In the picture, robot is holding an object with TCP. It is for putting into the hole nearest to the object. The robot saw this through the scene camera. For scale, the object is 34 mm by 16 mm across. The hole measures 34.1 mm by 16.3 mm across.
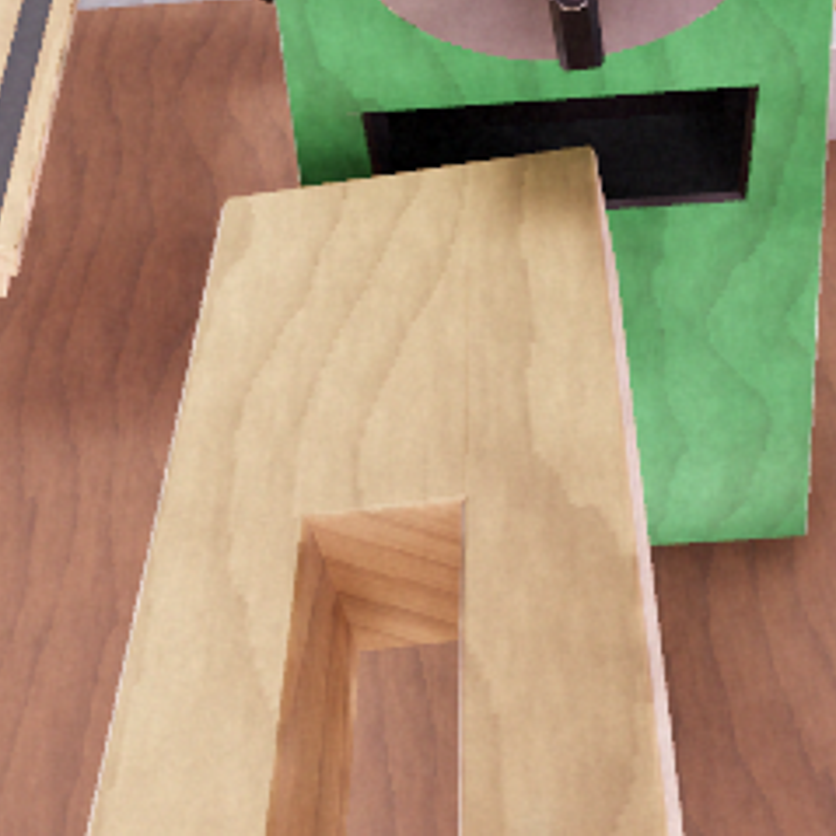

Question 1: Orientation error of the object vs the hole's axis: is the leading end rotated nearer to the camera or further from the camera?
further

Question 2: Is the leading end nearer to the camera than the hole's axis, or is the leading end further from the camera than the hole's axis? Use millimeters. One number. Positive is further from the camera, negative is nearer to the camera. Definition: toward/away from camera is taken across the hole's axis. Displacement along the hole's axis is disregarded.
1.8

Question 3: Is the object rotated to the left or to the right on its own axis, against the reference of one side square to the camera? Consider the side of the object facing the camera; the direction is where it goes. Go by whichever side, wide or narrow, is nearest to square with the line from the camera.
left

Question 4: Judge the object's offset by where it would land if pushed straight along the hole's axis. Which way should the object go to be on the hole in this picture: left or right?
right

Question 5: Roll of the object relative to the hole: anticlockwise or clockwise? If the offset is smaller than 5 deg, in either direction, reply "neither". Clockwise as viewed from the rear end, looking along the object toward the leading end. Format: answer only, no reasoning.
anticlockwise
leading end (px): x=423, y=232
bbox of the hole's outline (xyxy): [370, 89, 754, 222]
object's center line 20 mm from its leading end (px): x=415, y=400
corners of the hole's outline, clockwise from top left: x=370, y=115, x=754, y=89, x=742, y=198, x=391, y=222
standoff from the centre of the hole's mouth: 6.3 mm
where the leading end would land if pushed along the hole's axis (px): x=422, y=177
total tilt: 14 deg
